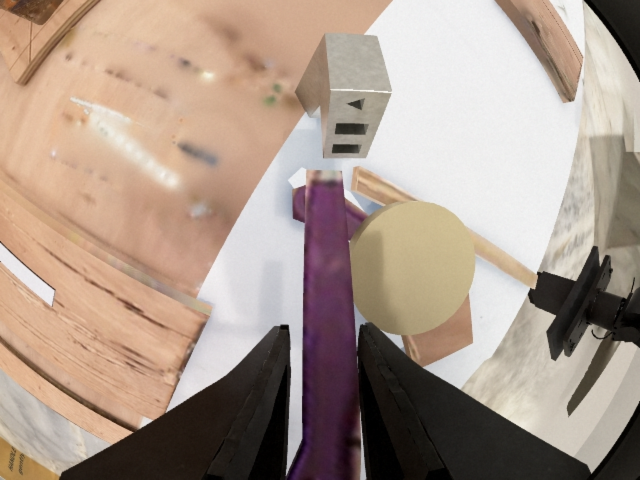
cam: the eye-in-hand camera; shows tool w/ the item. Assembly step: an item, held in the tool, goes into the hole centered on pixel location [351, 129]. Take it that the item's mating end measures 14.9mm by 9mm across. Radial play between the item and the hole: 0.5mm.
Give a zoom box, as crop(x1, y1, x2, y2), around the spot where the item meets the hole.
crop(190, 0, 510, 320)
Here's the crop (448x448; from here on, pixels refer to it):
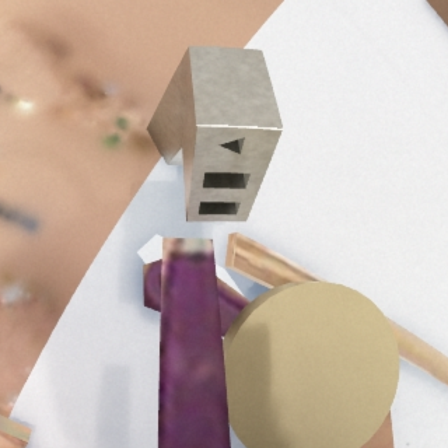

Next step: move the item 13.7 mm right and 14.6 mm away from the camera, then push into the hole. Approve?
No. Swing the item's back end 4° away from the camera, pivoting on its leading end. Twist it 3° clockwise, as seen from its back end. Then make that move, and guide it straight in.
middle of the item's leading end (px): (187,244)
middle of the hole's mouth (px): (226,180)
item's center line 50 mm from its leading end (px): (192,424)
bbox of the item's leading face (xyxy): [162, 236, 212, 252]
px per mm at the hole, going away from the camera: 1.6
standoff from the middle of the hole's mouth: 30.9 mm
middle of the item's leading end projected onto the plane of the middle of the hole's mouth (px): (182,159)
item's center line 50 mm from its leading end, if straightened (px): (196,424)
